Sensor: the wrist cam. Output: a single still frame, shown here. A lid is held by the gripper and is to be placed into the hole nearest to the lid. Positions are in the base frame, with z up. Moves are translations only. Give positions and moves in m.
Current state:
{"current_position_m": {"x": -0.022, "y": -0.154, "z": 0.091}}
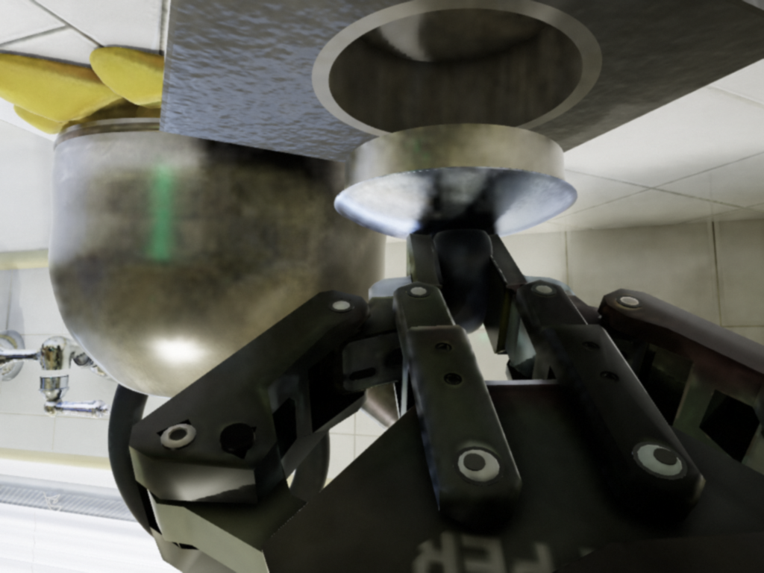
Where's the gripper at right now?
{"x": -0.022, "y": -0.154, "z": 0.091}
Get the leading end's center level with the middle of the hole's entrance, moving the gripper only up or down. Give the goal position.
{"x": -0.022, "y": -0.154, "z": 0.069}
